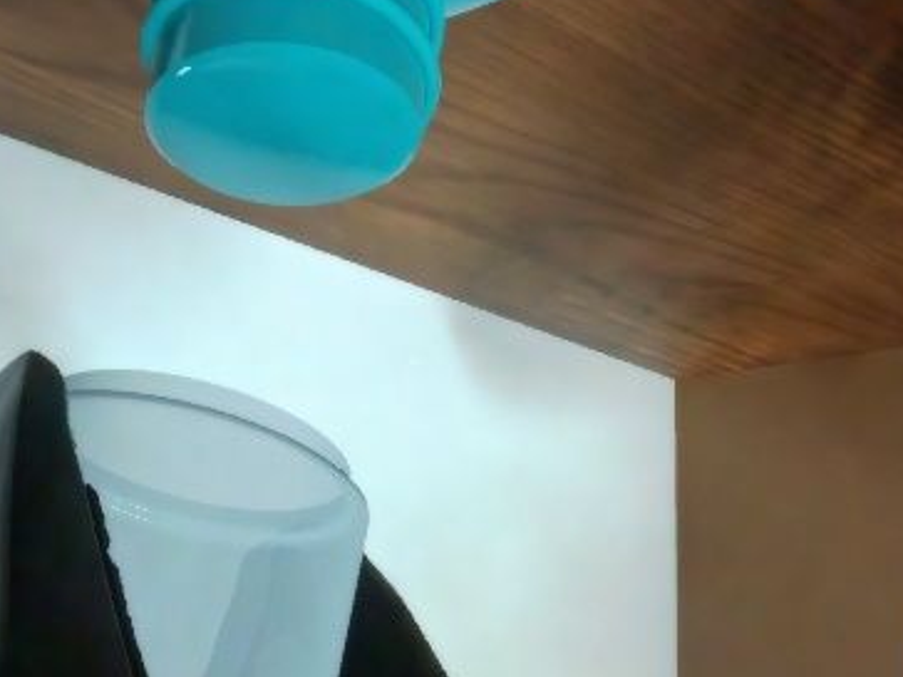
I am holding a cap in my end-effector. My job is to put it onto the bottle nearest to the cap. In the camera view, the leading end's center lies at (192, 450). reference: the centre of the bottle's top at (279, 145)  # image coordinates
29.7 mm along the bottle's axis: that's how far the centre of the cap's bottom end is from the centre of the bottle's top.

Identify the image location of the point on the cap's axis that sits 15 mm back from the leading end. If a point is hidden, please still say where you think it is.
(151, 604)
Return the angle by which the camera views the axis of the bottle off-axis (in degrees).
59°
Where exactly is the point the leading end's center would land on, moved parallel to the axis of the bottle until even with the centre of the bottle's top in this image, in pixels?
(229, 165)
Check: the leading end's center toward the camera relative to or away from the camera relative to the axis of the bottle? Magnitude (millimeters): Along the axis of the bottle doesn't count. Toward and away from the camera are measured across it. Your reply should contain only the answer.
away, 4.7 mm
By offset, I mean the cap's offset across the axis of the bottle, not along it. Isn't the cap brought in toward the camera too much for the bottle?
No
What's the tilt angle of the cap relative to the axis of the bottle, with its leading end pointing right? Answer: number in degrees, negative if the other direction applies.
7
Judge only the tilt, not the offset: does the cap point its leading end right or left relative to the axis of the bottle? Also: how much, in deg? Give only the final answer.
right, 7°
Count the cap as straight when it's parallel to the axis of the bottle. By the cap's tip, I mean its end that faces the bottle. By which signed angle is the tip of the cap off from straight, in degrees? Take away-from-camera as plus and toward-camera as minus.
+12°
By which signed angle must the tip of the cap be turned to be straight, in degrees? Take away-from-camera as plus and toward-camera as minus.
-12°
